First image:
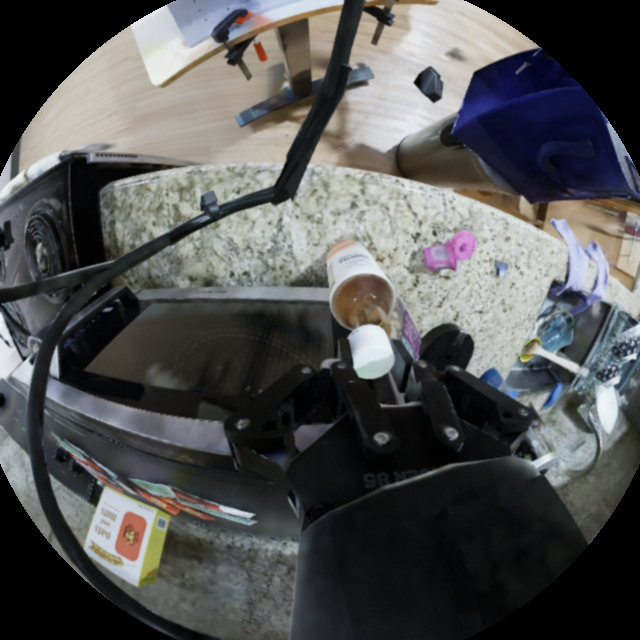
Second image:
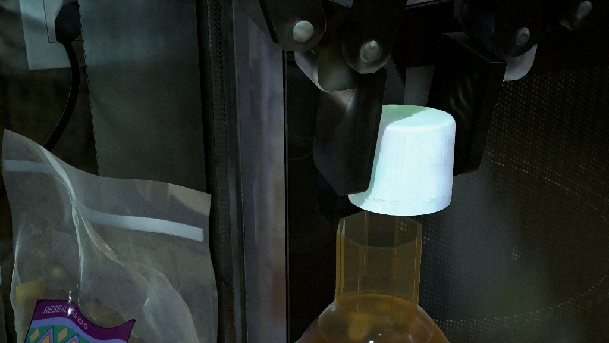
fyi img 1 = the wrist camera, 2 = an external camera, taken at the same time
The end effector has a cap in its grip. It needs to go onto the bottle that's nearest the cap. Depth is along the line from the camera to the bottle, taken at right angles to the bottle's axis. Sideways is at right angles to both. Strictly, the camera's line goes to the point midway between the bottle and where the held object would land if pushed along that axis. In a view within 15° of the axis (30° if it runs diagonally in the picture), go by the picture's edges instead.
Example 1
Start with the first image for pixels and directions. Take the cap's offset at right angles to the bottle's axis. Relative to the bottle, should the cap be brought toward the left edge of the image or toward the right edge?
It should be brought toward the right edge.
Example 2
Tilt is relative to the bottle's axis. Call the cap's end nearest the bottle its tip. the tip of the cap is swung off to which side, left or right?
right
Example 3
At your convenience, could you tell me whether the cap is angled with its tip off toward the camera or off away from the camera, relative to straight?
Toward
